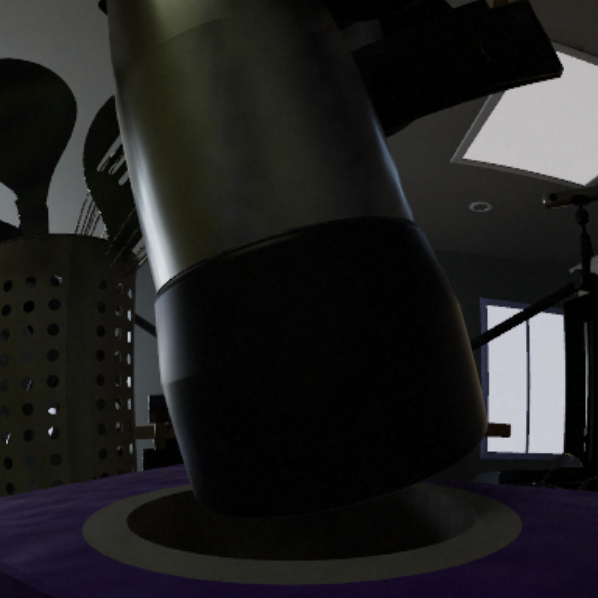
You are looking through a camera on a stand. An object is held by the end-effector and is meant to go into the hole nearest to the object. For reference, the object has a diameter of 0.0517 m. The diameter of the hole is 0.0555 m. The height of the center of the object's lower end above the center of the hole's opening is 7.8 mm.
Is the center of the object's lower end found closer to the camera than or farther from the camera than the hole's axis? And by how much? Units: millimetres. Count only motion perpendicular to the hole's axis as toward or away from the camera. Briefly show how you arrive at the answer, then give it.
Leading end at (339, 453), hole at (301, 505)
Gap along the axis ≈ 7.8 mm
Pushed straight in, it lands at (339, 497)
Its miss has a component of 7.9 px farther from the camera
Scale that way ≈ 1.15 px/mm
Offset = 7.9 / 1.15 = 6.9 mm
=> farther, 6.9 mm
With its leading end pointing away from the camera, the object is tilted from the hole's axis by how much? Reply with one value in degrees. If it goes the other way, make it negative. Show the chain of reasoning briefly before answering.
If it were straight, the object would be seen about 85° from end-on
It's seen about 74° from end-on
Its back end leans 85 - 74 = 11° closer to the camera, so its leading end points farther from the camera
=> 11
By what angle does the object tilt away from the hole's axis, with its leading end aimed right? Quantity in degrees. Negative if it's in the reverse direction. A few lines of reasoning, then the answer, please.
Leading end at (339, 453)
50 mm back along its center line: (262, 176)
If it were straight, that would be at (336, 186)
The difference has a component of 72.6 px left
At about 5.78 px/mm, that's 72.6 / 5.78 = 12.6 mm
Its back end leans asin(12.6 / 50) = 15° that way, so its leading end points right
=> 15
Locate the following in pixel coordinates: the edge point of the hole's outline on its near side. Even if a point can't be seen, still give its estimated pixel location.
(290, 560)
